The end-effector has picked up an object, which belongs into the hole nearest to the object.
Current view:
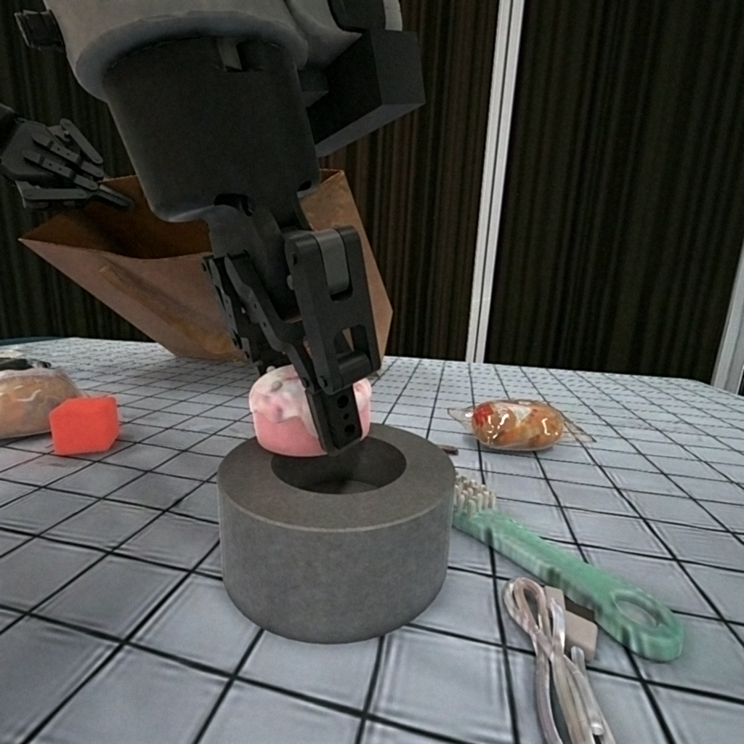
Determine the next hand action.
Tilt the object's back end 4° to the right and 2° further from the camera, pivoting on its bottom. Shift the object 14 mm to the right and 28 mm nearer to the camera. Then push it straight in.
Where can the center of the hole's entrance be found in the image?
[339, 458]
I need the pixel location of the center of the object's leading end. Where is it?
[314, 432]
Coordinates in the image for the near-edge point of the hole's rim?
[342, 494]
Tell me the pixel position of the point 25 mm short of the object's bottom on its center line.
[311, 391]
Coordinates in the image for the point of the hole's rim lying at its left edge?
[271, 459]
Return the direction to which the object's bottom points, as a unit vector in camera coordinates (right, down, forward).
[0.03, 0.97, 0.26]
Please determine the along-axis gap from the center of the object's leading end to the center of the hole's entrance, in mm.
3
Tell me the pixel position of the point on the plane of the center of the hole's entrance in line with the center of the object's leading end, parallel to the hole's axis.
[314, 437]
